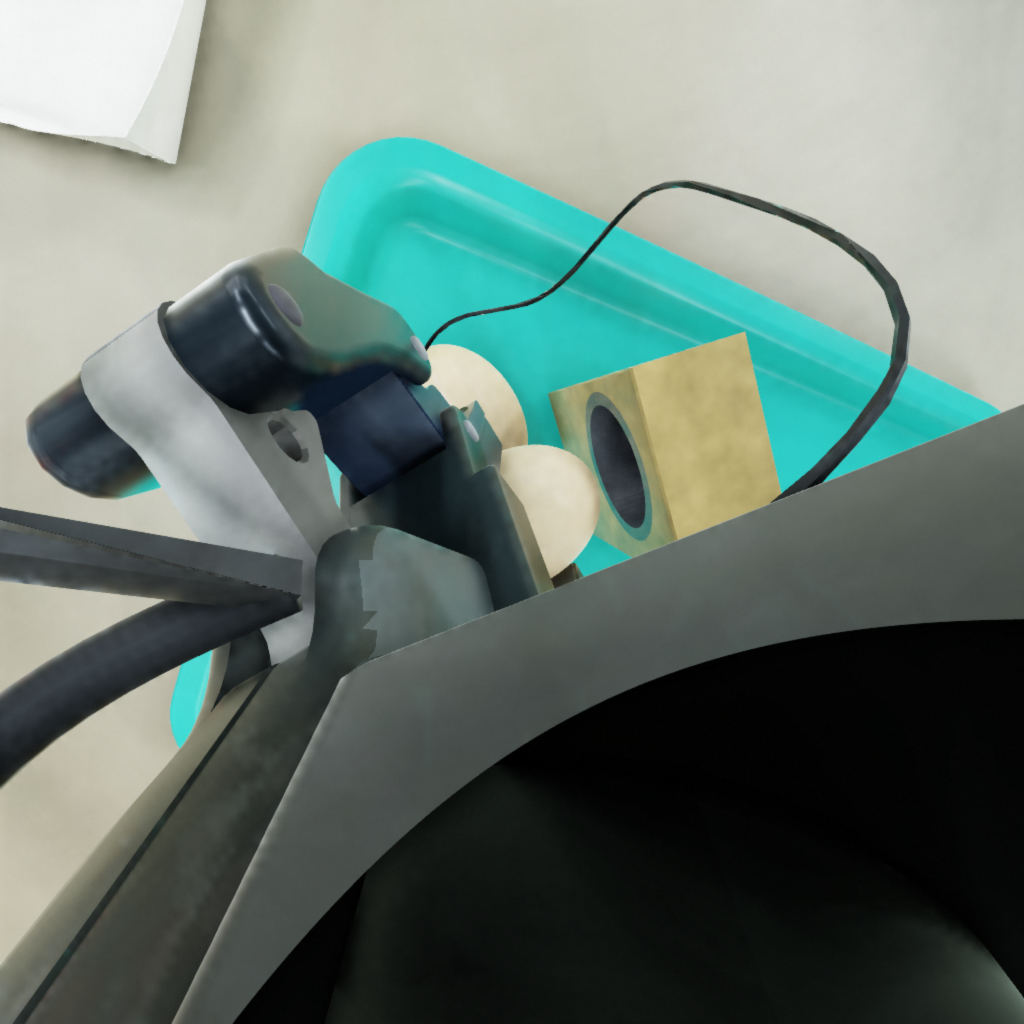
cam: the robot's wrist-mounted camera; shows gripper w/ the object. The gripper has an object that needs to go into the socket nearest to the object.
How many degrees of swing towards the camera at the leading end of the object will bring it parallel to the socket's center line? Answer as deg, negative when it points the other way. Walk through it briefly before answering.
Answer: If it were straight, the object would be seen about 75° from end-on
It's seen about 78° from end-on
Its tail end leans 78 - 75 = 3° farther from the camera, so its leading end points closer to the camera
Final answer: -3
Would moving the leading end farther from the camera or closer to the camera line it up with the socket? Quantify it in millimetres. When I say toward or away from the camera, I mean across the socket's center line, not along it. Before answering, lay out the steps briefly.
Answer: Leading end at [591, 474], socket at [615, 467]
Gap along the axis ≈ 10.8 mm
Pushed straight in, it lands at [623, 463]
Its miss has a component of 8.3 px closer to the camera
Scale that way ≈ 0.96 px/mm
Offset = 8.3 / 0.96 = 8.6 mm
Final answer: 8.6 mm farther
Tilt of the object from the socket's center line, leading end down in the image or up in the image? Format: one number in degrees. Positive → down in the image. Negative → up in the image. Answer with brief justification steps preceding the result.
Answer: Leading end at [591, 474]
20 mm back along its center line: [536, 506]
If it were straight, that would be at [531, 494]
The difference has a component of 13.8 px down in the image
At about 3.23 px/mm, that's 13.8 / 3.23 = 4.3 mm
Its tail end leans asin(4.3 / 20) = 12° that way, so its leading end points up in the image
Final answer: -12
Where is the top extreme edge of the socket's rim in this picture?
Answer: [595, 406]
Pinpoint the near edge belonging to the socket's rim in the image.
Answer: [636, 460]
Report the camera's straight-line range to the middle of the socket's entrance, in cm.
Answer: 19.1 cm
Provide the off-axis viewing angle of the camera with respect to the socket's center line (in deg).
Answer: 73
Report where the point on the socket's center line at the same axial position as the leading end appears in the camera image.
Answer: [585, 477]
